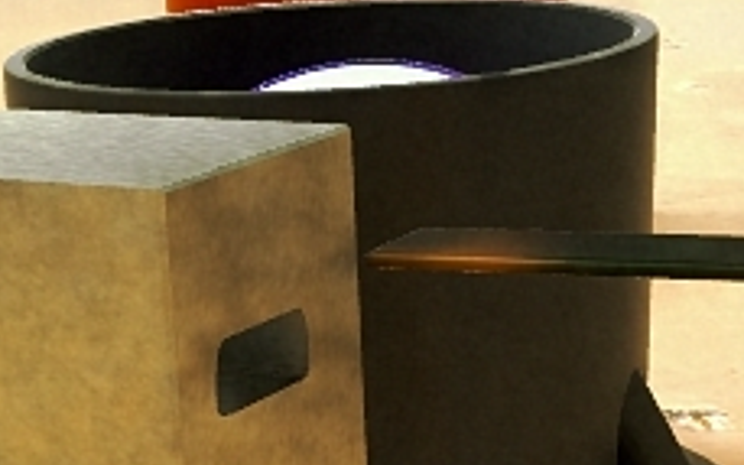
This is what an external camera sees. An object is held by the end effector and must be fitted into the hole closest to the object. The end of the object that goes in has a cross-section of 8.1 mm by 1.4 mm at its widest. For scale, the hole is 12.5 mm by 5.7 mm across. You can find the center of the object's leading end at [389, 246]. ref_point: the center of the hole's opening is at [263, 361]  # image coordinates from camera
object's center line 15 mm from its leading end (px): [590, 250]
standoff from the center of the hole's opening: 12 mm
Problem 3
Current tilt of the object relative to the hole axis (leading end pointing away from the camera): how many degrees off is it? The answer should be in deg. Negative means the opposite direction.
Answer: -0.6
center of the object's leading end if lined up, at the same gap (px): [408, 376]
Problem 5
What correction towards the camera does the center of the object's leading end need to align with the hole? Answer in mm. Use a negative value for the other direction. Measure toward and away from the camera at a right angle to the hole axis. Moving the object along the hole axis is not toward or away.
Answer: -4
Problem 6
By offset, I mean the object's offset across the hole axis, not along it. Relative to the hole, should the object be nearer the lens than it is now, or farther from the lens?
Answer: Farther
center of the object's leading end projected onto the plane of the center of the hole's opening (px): [241, 235]
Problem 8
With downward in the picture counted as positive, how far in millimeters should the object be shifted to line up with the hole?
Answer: +9 mm
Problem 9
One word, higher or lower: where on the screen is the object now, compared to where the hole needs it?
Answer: higher
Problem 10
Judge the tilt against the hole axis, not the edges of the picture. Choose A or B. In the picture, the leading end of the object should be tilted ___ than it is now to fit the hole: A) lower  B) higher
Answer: B
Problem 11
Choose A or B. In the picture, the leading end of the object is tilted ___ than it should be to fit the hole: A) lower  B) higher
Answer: A
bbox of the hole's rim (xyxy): [215, 309, 309, 416]
